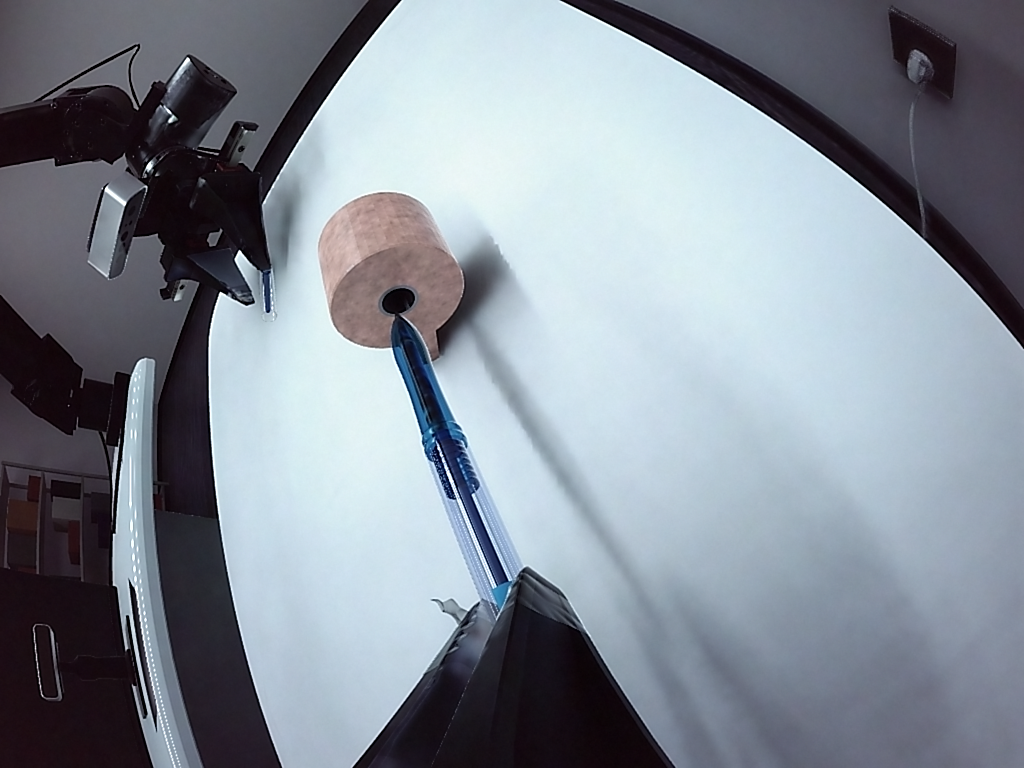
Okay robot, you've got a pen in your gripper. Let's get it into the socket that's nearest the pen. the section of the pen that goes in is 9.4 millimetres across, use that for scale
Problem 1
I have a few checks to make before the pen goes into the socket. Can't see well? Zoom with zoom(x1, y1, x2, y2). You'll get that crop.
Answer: zoom(330, 270, 460, 400)
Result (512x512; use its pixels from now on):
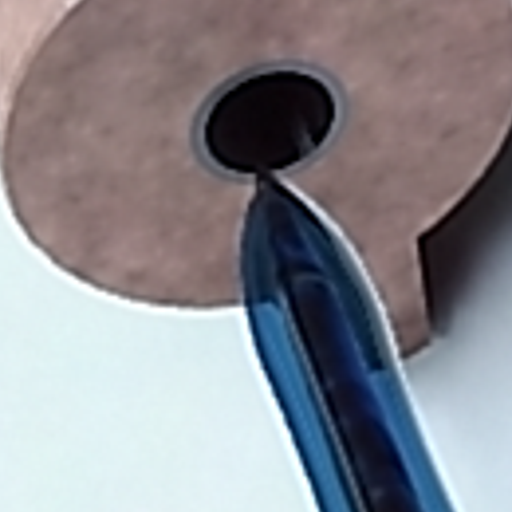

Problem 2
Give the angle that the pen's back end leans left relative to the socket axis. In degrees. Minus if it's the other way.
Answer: 0

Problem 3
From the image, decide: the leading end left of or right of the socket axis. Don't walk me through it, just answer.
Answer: Left

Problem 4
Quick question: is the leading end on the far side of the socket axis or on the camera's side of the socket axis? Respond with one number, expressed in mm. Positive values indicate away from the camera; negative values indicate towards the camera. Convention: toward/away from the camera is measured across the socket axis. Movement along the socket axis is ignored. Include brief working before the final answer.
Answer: Leading end at (259, 165), socket at (270, 123)
Gap along the axis ≈ 2.0 mm
Pushed straight in, it lands at (253, 148)
Its miss has a component of 17.1 px away from the camera
Scale that way ≈ 8.72 px/mm
Offset = 17.1 / 8.72 = 2.0 mm
=> 2.0

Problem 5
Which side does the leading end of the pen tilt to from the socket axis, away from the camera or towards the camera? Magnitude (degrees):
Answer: Away, 9°

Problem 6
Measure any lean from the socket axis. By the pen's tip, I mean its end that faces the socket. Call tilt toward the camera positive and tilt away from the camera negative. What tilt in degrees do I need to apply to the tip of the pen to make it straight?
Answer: +9°
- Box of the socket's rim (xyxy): [204, 71, 335, 173]
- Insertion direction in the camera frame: [-0.40, -0.77, 0.50]
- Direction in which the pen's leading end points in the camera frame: [-0.38, -0.67, 0.63]
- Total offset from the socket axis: 2.7 mm
